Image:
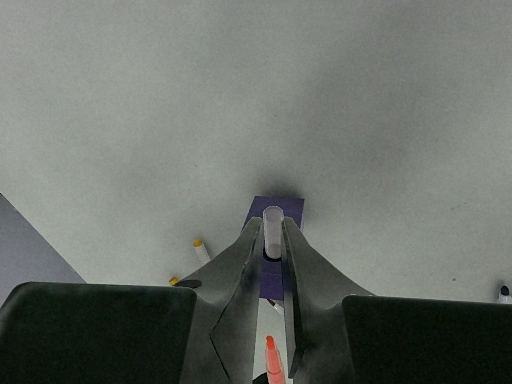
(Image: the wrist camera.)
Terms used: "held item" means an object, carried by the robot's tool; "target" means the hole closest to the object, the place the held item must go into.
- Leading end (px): (274, 250)
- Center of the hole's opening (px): (274, 252)
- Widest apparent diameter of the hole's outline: 26 px
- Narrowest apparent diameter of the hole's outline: 18 px
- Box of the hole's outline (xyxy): [261, 243, 288, 262]
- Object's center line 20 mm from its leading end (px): (273, 230)
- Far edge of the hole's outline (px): (274, 243)
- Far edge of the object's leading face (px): (274, 242)
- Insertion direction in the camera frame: [0.07, 0.84, 0.53]
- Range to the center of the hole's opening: 17.2 cm
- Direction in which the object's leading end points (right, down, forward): [0.07, 0.62, 0.78]
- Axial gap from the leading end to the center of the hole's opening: 1.7 mm
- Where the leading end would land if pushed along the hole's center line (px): (274, 252)
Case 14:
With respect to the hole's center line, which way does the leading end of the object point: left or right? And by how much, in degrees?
0°
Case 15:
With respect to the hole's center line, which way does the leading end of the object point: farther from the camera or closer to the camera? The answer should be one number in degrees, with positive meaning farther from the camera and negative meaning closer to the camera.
19
